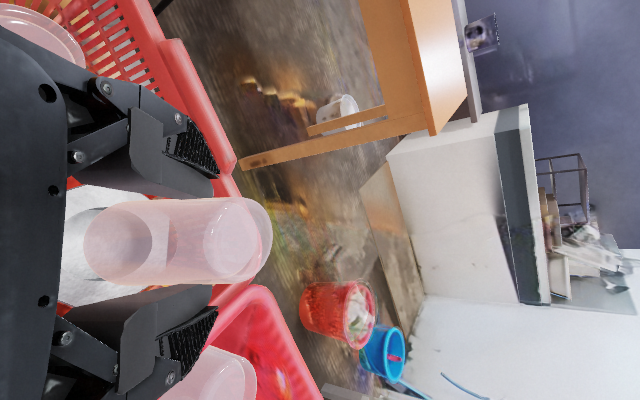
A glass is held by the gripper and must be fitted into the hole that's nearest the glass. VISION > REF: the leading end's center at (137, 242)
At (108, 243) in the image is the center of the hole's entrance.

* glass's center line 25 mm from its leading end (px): (162, 241)
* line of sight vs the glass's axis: 33.4°
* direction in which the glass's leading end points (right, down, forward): [-0.90, 0.07, 0.43]
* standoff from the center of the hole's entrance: 58 mm
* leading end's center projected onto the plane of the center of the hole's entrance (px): (103, 243)
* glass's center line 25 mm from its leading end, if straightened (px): (155, 241)
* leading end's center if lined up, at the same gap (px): (142, 242)
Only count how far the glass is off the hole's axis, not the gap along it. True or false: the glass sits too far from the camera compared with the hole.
False
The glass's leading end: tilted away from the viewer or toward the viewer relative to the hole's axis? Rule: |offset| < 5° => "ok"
toward
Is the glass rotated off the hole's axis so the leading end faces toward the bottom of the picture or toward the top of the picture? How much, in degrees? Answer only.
0.8° up
